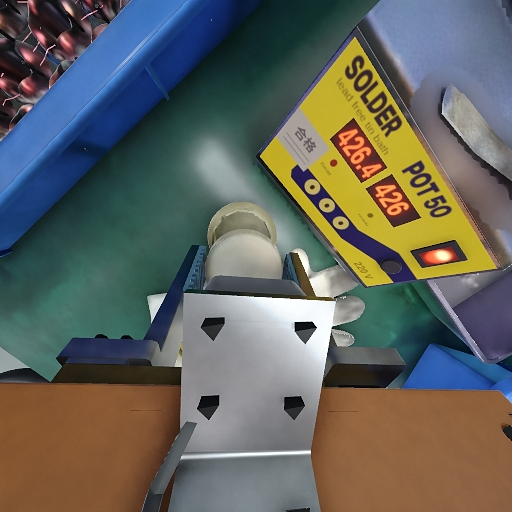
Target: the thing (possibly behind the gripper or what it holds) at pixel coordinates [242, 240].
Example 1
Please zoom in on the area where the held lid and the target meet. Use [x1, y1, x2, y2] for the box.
[160, 190, 330, 360]
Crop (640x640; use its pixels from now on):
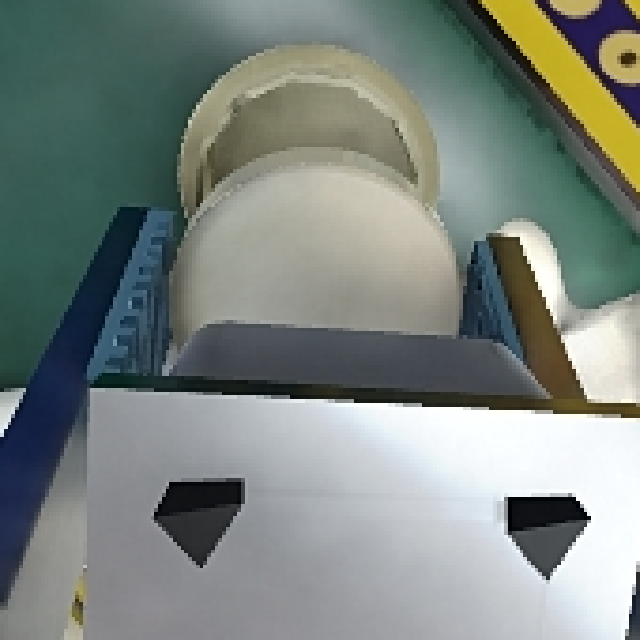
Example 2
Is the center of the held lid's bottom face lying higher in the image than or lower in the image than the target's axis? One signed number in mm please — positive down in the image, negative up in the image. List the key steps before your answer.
Leading end at (316, 279), target at (310, 190)
Gap along the axis ≈ 8.7 mm
Pushed straight on, it lands at (316, 268)
Its miss has a component of 77.4 px down in the image
Scale that way ≈ 4.84 px/mm
Offset = 77.4 / 4.84 = 16.0 mm
=> 16.0
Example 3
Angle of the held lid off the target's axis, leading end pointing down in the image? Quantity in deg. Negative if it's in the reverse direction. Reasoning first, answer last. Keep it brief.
Leading end at (316, 279)
10 mm back along its center line: (317, 298)
If it were straight, that would be at (316, 294)
The difference has a component of 4.2 px down in the image
At about 5.3 px/mm, that's 4.2 / 5.3 = 0.8 mm
Its tail end leans asin(0.8 / 10) = 5° that way, so its leading end points up in the image
=> -5
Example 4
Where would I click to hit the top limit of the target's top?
(308, 72)
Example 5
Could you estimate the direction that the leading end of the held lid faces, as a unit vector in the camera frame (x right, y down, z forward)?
[-0.07, -0.31, 0.95]
